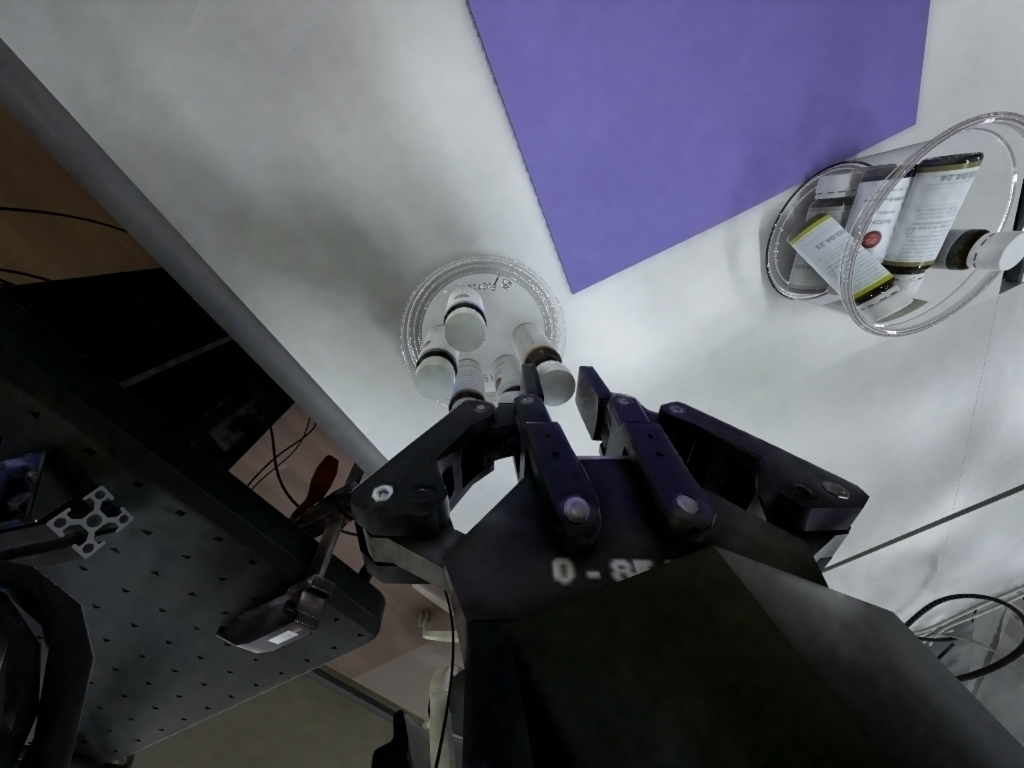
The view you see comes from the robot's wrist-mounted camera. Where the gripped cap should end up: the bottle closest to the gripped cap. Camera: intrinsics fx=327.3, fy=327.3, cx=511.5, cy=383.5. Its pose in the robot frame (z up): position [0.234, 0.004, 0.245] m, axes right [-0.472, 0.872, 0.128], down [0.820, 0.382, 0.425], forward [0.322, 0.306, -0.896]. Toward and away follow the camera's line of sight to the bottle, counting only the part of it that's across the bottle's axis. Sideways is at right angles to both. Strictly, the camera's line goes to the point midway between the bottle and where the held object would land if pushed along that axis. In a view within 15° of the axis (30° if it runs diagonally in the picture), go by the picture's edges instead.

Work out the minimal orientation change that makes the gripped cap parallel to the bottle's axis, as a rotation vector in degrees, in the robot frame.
[0, 0, 0]
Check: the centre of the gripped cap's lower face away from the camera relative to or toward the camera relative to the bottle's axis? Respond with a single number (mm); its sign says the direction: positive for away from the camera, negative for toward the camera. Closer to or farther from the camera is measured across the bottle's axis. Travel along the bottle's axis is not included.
-2
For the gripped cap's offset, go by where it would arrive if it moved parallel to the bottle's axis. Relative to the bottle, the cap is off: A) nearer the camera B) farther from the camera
A
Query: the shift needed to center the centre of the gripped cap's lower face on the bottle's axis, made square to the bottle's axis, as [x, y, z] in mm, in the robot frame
[1.1, 1.9, 0.0]
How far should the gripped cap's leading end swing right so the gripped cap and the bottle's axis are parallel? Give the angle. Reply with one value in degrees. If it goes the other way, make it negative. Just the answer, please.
0
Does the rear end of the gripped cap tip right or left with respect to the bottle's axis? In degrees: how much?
0°
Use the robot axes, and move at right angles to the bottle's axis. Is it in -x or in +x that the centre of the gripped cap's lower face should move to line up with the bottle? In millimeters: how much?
+x, 1 mm
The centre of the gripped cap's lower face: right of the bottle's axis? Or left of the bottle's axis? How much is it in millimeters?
0 mm
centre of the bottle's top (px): (546, 372)
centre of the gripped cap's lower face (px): (549, 377)
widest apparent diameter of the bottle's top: 32 px
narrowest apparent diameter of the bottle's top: 27 px
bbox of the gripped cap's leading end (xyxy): [531, 360, 568, 394]
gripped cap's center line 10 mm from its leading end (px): (554, 385)
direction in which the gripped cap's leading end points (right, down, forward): [-0.12, -0.43, 0.90]
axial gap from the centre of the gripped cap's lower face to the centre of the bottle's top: 12 mm
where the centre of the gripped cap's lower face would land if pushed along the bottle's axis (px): (544, 369)
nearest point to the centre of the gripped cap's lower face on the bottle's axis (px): (551, 380)
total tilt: 0°
